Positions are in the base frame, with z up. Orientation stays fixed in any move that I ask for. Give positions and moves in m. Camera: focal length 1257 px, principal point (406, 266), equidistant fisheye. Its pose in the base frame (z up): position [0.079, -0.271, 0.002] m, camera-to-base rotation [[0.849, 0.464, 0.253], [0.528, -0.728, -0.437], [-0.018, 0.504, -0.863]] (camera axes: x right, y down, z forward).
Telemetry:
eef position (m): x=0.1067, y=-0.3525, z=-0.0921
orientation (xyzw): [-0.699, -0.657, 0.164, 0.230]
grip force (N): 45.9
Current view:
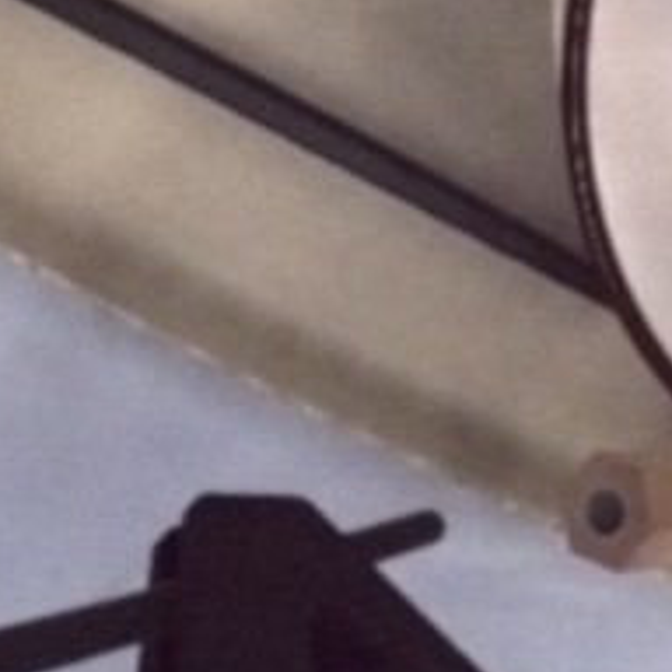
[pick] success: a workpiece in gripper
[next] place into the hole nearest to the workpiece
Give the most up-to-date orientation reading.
[-0.699, -0.657, 0.164, 0.230]
